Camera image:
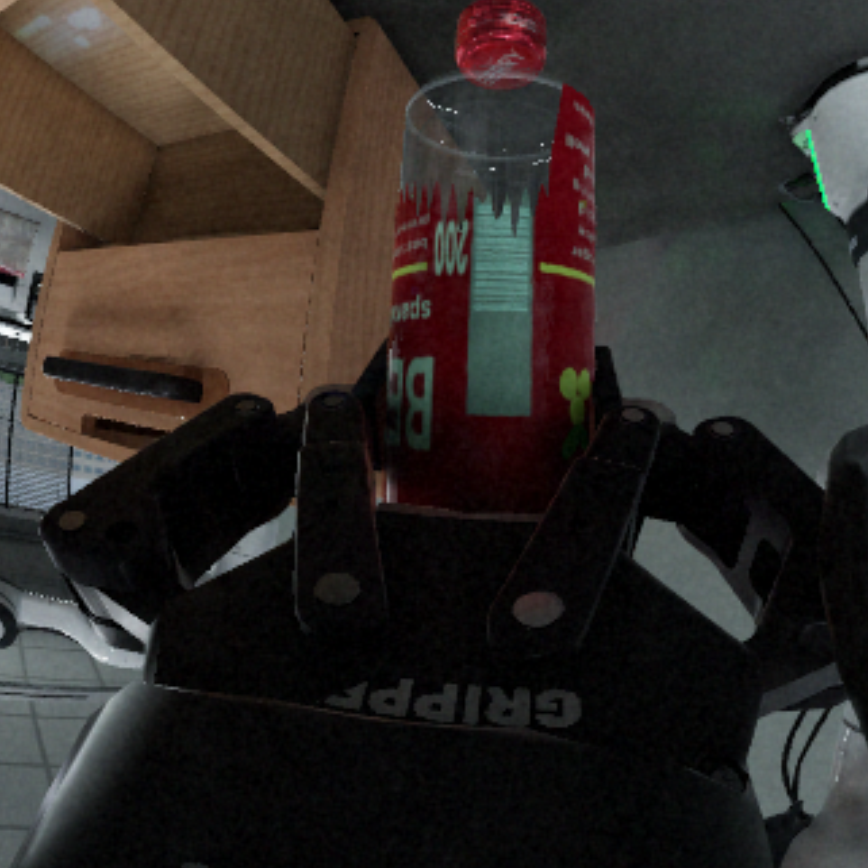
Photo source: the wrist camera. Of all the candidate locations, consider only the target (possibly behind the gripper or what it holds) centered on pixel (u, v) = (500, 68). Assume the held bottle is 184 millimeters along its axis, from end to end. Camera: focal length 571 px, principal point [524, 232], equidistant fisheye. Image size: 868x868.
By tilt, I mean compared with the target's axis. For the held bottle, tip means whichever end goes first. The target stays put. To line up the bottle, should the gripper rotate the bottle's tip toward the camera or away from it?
Rotate the tip 4.7° away from the camera.
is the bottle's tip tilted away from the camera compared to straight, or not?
no
